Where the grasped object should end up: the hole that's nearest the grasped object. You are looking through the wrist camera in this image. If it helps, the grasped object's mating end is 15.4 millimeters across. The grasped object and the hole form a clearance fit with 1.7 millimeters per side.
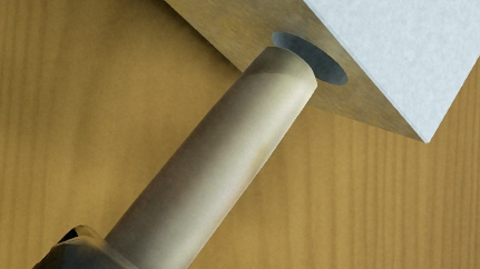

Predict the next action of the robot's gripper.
Swing the grasped object's rear end 4.3° to the right, pivoting on its leading end. Move the grasped object 2.1 mm to the right. Then guide it straight in.
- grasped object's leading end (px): (296, 60)
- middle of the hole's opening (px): (309, 59)
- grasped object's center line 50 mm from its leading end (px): (142, 257)
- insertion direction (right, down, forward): [0.55, -0.81, 0.20]
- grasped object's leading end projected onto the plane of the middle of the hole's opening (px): (300, 53)
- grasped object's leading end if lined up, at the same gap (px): (304, 66)
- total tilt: 4.4°
